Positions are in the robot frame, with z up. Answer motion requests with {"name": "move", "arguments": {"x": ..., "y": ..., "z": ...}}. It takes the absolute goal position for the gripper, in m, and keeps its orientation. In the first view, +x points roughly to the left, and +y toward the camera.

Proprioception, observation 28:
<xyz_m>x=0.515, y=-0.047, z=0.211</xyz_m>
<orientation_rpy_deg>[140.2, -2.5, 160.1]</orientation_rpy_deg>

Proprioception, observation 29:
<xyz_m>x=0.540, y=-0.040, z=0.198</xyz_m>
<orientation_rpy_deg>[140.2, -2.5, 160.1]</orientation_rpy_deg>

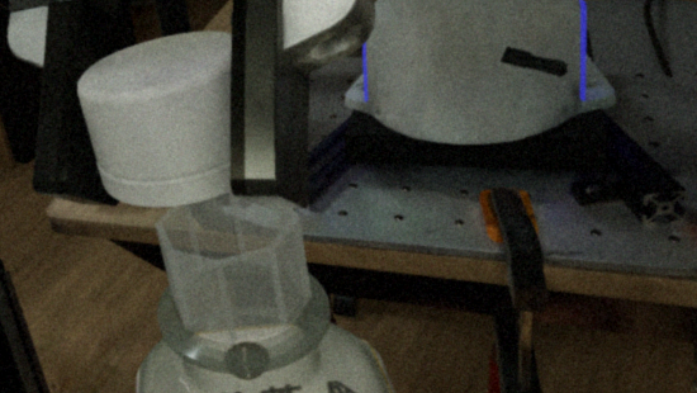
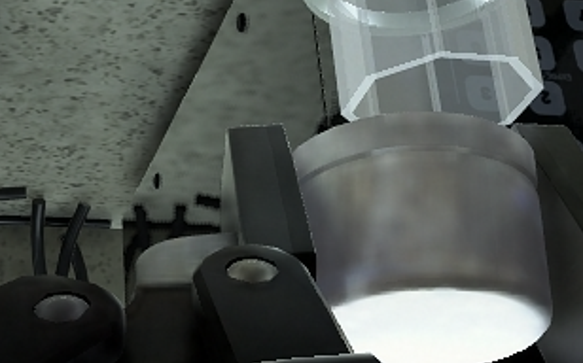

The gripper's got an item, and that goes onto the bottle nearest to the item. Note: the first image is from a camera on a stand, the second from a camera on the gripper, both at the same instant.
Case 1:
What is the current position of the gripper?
x=0.540, y=-0.040, z=0.198
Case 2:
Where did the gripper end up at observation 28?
x=0.515, y=-0.047, z=0.211
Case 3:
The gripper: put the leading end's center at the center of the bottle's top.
{"name": "move", "arguments": {"x": 0.535, "y": -0.036, "z": 0.188}}
